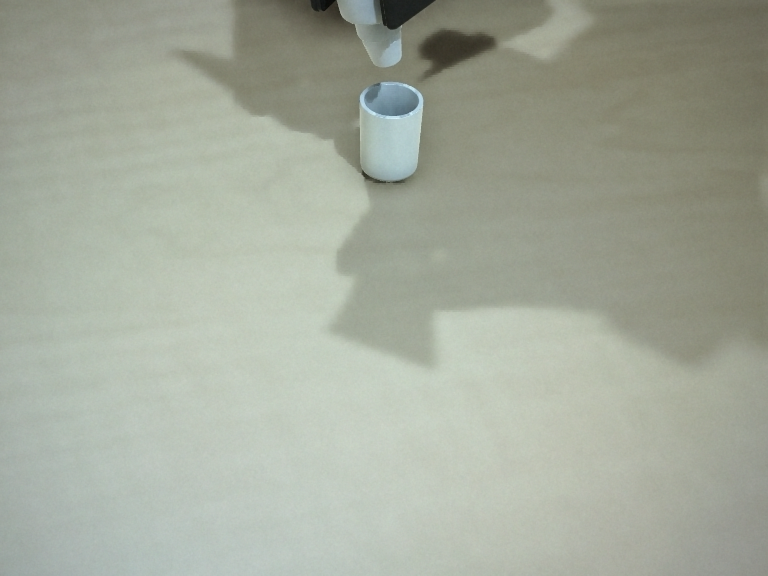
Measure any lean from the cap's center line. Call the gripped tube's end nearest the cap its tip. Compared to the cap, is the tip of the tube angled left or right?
Right.

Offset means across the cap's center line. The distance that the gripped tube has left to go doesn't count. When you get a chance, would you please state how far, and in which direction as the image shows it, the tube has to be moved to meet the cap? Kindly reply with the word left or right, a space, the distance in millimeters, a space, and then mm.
right 1.2 mm

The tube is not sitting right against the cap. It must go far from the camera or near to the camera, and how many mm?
Far from the camera, by 2.3 mm.

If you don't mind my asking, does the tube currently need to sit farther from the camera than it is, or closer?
farther

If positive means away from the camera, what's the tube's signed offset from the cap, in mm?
-2.3 mm
